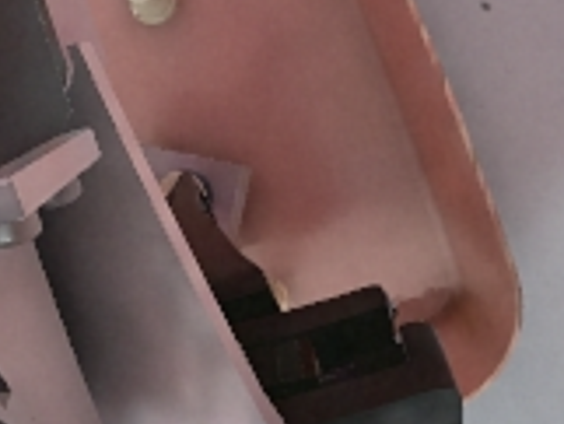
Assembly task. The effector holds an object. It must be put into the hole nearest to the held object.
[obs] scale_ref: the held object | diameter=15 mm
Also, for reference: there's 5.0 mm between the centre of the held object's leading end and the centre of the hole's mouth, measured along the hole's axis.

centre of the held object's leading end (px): (180, 195)
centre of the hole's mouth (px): (186, 196)
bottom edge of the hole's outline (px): (186, 222)
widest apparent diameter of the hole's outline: 53 px
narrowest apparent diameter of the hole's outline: 52 px
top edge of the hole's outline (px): (186, 169)
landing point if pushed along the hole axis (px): (184, 195)
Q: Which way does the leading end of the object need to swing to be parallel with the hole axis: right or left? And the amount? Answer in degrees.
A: Hard to tell from this view: somewhere between 11° left and 61° right. I'd look again from closer, or from another side.
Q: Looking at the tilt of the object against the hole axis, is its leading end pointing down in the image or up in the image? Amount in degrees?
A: Hard to tell from this view: somewhere between 44° up and 29° down. I'd look again from closer, or from another side.
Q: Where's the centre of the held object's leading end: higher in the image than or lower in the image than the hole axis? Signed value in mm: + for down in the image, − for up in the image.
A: -0.2
